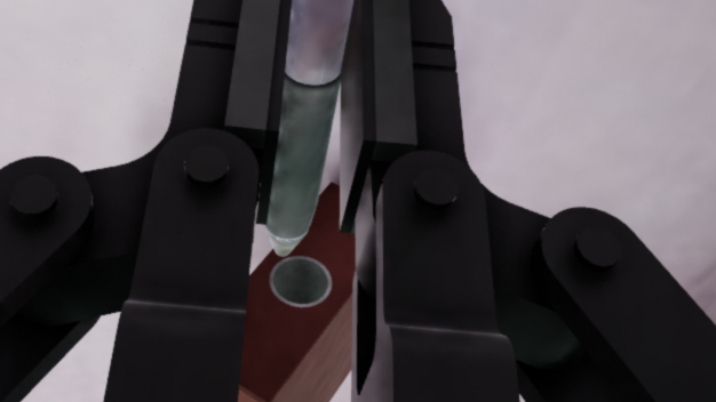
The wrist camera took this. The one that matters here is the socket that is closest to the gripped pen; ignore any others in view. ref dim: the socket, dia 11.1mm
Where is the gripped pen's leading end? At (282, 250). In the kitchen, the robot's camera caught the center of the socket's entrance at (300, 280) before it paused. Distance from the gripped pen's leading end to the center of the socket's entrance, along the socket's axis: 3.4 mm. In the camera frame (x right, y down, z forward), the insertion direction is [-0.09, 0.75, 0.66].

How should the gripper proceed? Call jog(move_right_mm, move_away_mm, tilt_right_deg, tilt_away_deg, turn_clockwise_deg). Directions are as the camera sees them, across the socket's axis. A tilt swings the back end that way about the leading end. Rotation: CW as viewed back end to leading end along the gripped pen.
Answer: jog(4.5, -4.2, -1, 4, 0)
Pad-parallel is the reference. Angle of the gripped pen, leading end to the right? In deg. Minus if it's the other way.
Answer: 0.1
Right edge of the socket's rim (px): (328, 284)
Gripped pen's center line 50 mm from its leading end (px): (308, 77)
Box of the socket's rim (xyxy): [273, 259, 327, 303]
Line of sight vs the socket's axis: 37.1 degrees
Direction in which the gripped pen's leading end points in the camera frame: [-0.10, 0.69, 0.72]
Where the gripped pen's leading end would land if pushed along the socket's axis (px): (281, 261)
